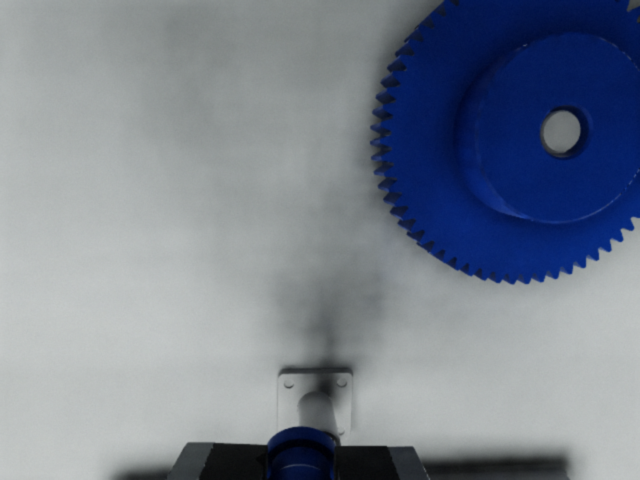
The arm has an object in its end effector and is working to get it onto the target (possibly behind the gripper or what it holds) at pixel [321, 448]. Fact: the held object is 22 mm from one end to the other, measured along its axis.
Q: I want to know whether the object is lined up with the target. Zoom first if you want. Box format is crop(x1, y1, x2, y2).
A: crop(240, 330, 390, 480)
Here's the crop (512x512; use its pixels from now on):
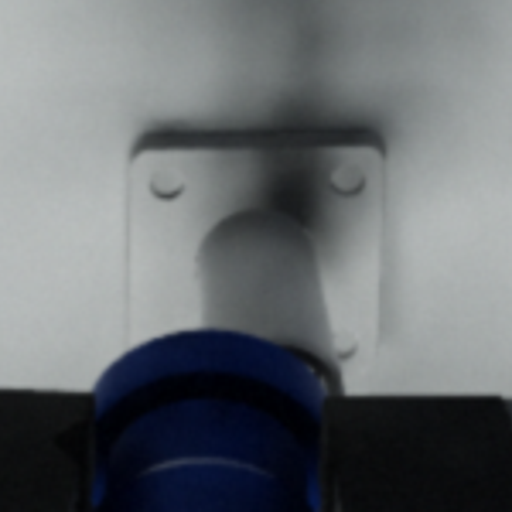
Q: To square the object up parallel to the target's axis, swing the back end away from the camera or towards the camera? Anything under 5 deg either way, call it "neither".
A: towards
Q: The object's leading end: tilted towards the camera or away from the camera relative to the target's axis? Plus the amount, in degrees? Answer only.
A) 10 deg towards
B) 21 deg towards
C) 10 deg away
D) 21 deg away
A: A
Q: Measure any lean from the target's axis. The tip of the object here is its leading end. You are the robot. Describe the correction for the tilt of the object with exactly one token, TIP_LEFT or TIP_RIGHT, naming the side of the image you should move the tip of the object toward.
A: TIP_LEFT
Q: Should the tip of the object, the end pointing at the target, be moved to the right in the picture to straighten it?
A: No
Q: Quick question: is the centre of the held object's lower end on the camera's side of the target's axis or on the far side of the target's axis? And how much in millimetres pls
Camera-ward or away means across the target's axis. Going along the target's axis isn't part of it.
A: 0.4 mm to the camera's side
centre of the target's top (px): (276, 403)
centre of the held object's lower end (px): (208, 422)
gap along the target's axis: 1.4 mm
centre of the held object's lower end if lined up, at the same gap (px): (278, 418)
